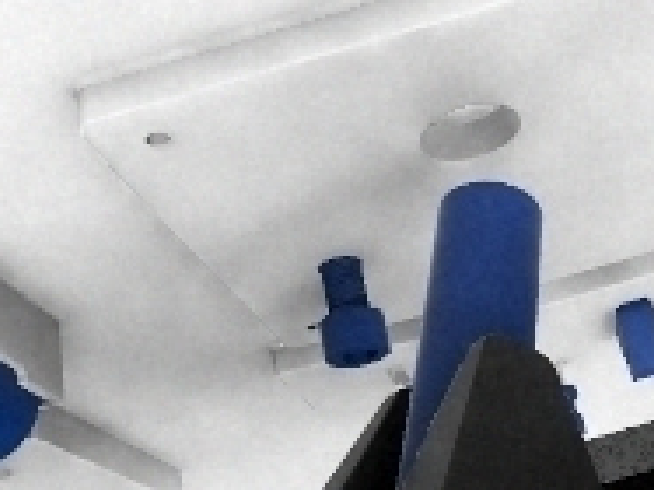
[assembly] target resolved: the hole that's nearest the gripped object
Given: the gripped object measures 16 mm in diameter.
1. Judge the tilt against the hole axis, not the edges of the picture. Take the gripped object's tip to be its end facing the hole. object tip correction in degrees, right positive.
-16
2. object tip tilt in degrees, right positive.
16
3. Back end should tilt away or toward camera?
away
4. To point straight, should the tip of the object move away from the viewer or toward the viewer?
toward
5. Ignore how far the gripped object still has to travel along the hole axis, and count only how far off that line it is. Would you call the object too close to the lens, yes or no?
Yes
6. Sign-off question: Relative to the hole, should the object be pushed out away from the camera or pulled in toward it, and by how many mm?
Out away from the camera, 6.1 mm
